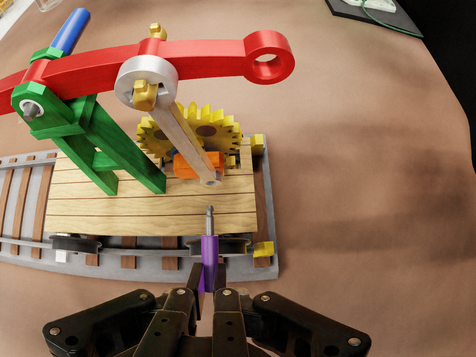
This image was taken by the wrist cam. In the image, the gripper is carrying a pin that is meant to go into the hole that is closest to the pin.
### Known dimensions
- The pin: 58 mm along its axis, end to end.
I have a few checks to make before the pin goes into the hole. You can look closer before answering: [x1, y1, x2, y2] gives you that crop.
[170, 160, 270, 260]
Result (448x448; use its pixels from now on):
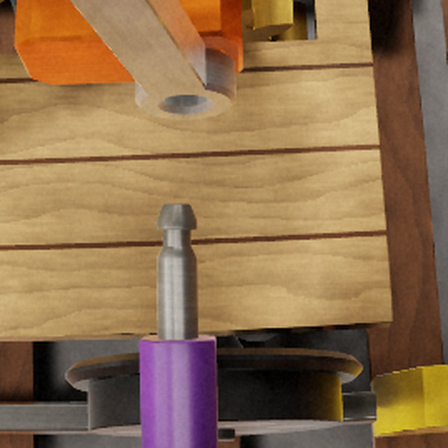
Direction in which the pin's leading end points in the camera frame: [-0.01, -0.99, 0.13]
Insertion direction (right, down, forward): [-0.06, -0.94, 0.35]
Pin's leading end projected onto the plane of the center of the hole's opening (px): [174, 112]
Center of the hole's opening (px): [185, 104]
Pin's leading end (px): [176, 204]
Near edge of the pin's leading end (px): [176, 203]

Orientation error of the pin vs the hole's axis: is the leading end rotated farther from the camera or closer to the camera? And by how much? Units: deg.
Closer, 13°
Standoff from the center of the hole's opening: 14.2 mm

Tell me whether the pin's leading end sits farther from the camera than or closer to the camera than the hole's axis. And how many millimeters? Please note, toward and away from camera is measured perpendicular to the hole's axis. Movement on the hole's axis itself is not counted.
Farther, 3.5 mm
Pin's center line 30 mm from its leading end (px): [179, 406]
